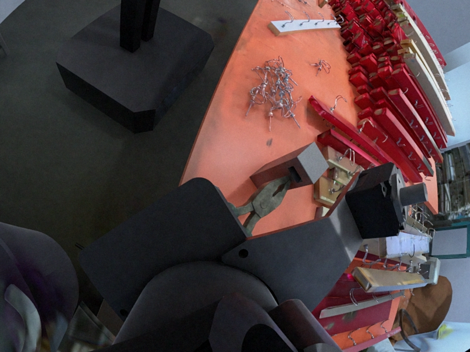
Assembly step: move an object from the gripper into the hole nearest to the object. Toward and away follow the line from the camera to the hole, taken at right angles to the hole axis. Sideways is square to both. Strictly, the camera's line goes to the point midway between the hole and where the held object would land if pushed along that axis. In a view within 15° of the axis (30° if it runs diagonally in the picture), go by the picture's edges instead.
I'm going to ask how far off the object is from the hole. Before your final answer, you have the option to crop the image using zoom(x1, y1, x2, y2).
zoom(220, 140, 320, 240)
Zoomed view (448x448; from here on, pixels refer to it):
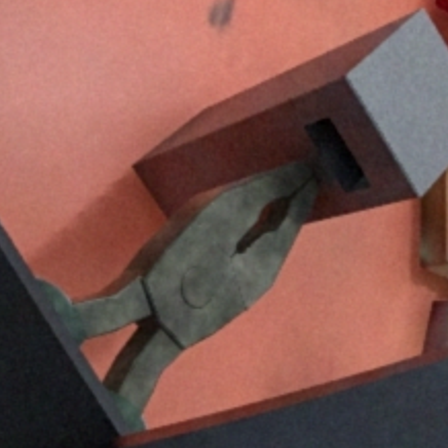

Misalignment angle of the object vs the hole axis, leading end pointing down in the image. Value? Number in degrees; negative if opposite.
0

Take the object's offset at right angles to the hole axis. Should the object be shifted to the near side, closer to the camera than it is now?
Yes

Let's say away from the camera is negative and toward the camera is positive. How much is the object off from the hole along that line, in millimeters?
-12.5 mm

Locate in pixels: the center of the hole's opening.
(337, 156)

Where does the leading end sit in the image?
(306, 175)

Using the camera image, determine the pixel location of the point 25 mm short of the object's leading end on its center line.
(239, 235)

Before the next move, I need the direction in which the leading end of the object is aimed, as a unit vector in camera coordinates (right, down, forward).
[0.72, -0.52, 0.45]

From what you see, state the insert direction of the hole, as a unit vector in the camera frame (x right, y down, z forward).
[0.72, -0.53, 0.45]

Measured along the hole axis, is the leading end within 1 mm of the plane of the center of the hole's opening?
yes

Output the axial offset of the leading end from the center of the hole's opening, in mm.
0.7 mm

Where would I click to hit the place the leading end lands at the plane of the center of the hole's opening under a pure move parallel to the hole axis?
(308, 174)

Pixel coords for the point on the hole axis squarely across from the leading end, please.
(335, 157)
